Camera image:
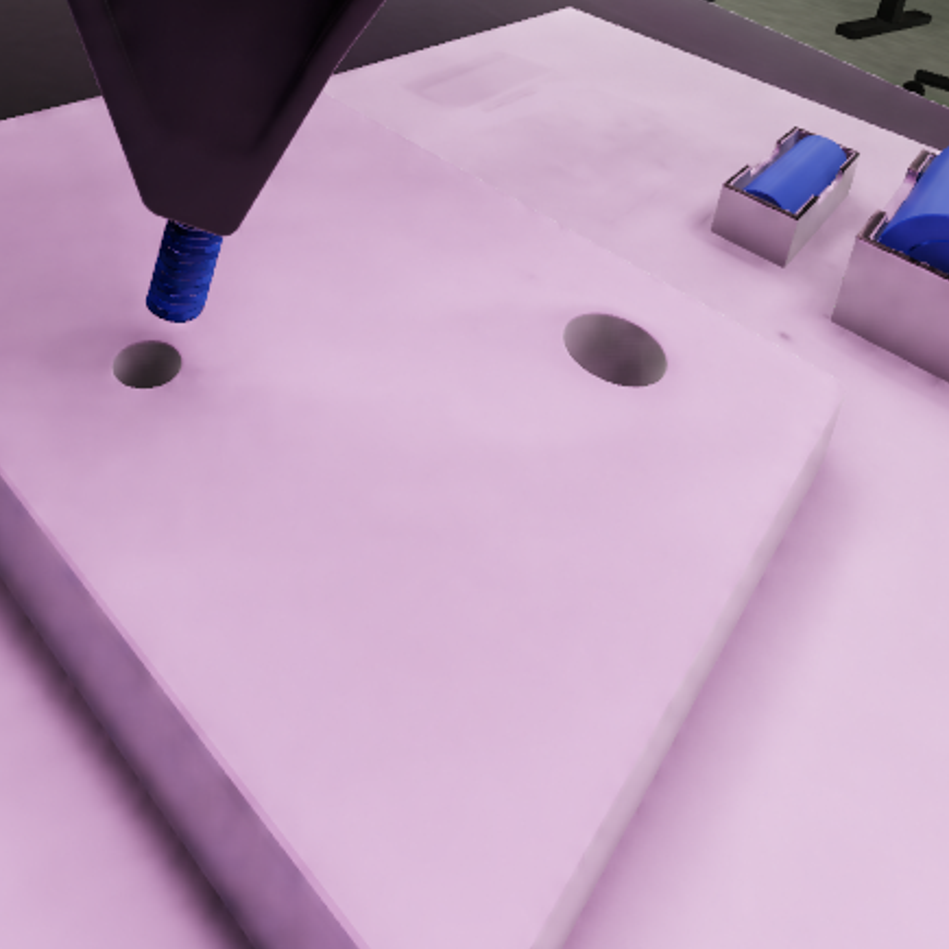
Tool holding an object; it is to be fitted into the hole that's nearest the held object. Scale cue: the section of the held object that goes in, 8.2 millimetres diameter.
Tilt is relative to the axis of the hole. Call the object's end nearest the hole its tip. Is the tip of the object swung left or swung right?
It's swung left.
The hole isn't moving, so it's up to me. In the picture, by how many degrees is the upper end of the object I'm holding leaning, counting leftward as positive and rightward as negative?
-7.7°
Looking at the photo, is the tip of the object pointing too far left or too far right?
It's pointing too far left.
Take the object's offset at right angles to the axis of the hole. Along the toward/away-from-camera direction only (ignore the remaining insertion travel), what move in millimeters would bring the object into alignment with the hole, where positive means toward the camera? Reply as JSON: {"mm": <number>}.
{"mm": 1.5}
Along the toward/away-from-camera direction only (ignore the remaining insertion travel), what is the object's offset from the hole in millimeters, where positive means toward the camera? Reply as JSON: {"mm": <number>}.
{"mm": -1.5}
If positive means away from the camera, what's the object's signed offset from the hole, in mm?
+1.5 mm
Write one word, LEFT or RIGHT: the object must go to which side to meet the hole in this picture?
LEFT
